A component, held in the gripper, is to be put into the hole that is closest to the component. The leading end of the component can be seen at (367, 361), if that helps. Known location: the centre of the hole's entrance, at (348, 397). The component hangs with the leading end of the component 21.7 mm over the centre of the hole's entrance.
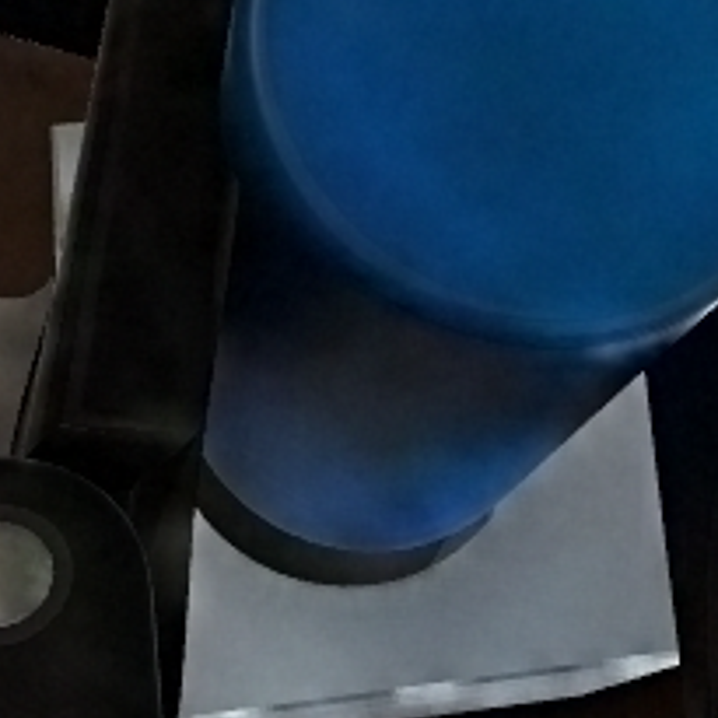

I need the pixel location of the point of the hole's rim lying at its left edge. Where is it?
(160, 389)

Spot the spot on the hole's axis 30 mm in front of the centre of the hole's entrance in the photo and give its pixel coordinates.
(401, 306)

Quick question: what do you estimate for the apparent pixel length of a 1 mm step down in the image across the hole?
11.3

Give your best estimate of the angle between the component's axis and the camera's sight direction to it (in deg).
16

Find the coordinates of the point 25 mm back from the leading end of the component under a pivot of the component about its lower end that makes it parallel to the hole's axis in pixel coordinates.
(421, 268)

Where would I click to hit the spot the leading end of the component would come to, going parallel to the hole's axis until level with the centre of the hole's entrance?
(332, 420)

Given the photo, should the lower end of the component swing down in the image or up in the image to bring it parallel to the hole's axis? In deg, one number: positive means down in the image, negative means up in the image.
-1

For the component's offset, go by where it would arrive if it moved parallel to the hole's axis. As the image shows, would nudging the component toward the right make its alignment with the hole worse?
No

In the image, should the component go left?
No

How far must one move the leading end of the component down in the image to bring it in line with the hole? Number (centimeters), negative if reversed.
-0.2
